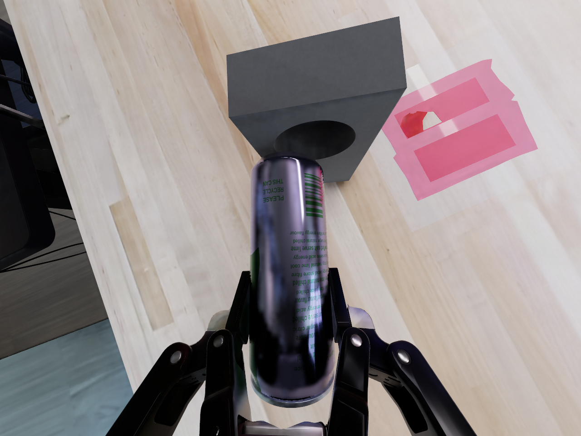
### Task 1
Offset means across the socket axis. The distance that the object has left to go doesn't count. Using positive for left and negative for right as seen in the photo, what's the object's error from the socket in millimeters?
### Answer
+20 mm
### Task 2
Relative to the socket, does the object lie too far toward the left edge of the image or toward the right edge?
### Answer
It lies too far toward the left edge.
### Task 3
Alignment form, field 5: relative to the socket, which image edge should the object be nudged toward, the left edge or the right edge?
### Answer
Right edge
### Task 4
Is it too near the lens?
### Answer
No
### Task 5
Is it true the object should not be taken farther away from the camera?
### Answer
Yes
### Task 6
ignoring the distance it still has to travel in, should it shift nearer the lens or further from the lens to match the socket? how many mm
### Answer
nearer the lens, 8 mm
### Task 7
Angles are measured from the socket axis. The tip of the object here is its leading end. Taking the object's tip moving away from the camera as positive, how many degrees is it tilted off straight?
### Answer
6°
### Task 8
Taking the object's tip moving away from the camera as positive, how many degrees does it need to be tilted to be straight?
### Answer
-6°
